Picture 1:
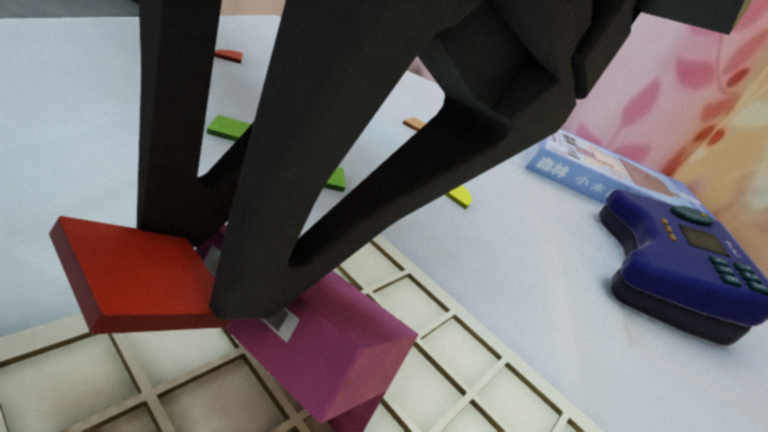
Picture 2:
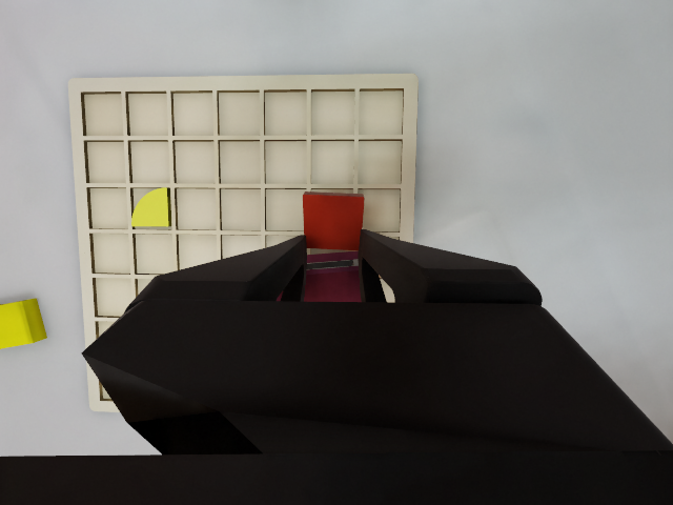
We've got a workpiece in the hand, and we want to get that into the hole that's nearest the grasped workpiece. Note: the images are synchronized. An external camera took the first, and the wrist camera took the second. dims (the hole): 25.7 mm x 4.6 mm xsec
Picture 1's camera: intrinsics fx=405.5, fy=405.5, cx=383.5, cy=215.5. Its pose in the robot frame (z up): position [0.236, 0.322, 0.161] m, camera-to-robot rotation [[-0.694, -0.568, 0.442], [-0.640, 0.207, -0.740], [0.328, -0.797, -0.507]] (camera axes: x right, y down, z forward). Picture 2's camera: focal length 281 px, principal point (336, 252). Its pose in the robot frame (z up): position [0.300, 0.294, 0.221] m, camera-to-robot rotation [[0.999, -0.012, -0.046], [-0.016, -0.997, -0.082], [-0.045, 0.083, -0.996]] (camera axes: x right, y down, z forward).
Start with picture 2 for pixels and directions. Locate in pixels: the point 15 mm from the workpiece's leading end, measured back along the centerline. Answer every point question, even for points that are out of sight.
(333, 216)
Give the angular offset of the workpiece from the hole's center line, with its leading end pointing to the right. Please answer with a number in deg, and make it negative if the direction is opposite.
-3
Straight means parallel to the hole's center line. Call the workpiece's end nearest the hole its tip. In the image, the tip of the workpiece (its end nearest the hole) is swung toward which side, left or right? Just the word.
left
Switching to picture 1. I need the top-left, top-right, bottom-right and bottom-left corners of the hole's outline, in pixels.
(218, 252), (288, 313), (278, 331), (210, 269)
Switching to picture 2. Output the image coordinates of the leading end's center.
(332, 247)
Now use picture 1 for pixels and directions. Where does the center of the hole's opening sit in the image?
(246, 289)
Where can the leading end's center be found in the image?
(205, 279)
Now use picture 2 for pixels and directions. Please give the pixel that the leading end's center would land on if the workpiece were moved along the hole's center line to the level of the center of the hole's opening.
(333, 264)
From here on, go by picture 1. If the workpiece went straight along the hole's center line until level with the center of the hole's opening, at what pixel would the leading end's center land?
(239, 280)
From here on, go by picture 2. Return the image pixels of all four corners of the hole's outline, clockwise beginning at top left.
(298, 264), (352, 260), (354, 265), (298, 270)
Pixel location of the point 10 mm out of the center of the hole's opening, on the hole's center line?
(325, 246)
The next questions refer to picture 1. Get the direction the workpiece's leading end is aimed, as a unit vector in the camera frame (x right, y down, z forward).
[0.47, 0.19, 0.86]
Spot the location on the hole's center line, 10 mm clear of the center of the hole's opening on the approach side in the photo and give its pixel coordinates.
(211, 289)
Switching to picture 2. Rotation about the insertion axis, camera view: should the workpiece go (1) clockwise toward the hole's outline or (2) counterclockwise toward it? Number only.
2
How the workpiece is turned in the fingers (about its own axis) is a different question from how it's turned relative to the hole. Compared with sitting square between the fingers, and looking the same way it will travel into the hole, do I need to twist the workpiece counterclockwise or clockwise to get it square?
counterclockwise
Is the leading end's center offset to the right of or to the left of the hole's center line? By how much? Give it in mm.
3.4 mm right
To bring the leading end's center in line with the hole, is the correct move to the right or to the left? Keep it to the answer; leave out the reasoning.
Left
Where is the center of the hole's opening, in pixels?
(326, 264)
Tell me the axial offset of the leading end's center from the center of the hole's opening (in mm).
9.4
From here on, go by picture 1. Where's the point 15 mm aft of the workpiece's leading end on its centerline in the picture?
(134, 273)
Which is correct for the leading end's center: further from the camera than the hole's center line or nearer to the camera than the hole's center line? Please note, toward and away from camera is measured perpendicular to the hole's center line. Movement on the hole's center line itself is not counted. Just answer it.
Further
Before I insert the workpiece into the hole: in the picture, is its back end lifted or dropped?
Lifted
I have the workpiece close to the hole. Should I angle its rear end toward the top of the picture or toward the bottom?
Bottom
